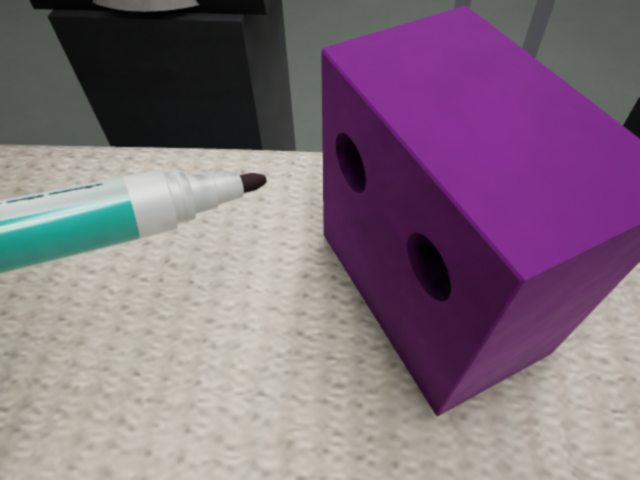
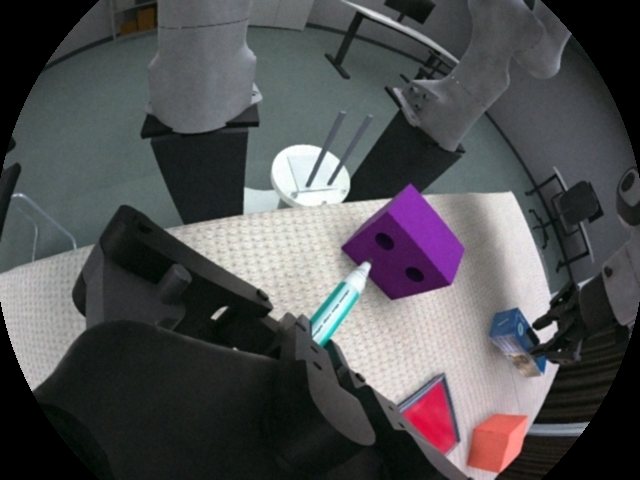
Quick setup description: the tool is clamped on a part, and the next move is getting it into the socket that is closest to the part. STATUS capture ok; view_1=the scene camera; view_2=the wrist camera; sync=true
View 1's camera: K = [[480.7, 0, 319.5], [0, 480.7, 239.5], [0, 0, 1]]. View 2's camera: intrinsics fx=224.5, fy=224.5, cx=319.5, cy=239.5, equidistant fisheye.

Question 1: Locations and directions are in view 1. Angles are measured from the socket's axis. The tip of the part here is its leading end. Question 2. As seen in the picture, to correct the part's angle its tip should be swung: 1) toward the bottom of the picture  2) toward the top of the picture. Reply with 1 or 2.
2

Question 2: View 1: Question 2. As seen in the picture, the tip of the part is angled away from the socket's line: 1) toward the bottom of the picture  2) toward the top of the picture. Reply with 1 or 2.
1

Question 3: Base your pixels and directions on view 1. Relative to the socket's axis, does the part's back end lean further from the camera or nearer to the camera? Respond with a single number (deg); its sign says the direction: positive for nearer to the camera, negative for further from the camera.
8

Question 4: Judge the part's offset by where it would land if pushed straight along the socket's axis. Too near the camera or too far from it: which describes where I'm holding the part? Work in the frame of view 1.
Too near the camera.

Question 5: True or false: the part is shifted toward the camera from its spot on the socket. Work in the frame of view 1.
True

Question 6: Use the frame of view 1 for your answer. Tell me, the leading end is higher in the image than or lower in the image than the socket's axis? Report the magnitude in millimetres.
4.1 mm higher
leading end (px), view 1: (265, 178)
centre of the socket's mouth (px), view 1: (350, 163)
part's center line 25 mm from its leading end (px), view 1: (175, 198)
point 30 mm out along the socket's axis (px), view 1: (256, 197)
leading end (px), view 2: (371, 259)
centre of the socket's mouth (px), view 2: (384, 241)
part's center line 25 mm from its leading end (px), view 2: (356, 280)
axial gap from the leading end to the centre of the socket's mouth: 26.2 mm
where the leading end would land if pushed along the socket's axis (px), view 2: (386, 238)
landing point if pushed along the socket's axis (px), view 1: (348, 148)
